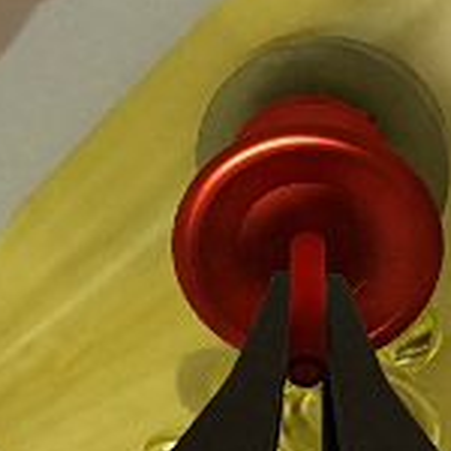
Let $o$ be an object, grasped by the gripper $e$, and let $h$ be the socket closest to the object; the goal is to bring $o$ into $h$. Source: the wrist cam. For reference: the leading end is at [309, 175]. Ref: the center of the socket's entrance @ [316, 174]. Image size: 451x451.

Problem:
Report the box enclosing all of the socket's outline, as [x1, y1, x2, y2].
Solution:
[239, 95, 397, 248]
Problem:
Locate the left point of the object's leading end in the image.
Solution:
[226, 174]
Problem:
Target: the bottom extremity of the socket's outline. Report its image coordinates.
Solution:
[316, 248]
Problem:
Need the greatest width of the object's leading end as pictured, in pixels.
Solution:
166
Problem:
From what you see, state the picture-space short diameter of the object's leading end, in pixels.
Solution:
156
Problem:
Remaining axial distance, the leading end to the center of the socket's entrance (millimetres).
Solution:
Can't tell exactly at this size: about 0 to 20 mm. A closer look would settle it.
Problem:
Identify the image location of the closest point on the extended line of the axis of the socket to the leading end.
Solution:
[308, 184]
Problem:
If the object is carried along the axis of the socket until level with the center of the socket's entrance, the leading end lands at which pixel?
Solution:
[316, 166]
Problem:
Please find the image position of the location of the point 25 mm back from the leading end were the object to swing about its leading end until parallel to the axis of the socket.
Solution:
[291, 197]
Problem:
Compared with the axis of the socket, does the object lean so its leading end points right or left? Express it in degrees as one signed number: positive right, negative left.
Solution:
-14.2
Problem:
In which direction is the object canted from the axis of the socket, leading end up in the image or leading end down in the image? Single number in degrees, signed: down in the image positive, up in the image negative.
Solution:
1.4
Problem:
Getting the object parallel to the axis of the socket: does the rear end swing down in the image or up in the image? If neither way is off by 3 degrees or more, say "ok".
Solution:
ok
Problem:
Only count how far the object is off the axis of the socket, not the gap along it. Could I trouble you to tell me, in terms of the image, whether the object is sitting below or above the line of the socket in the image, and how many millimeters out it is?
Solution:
Above, 3.6 mm
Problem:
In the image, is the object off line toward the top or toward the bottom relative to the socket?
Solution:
Toward the top
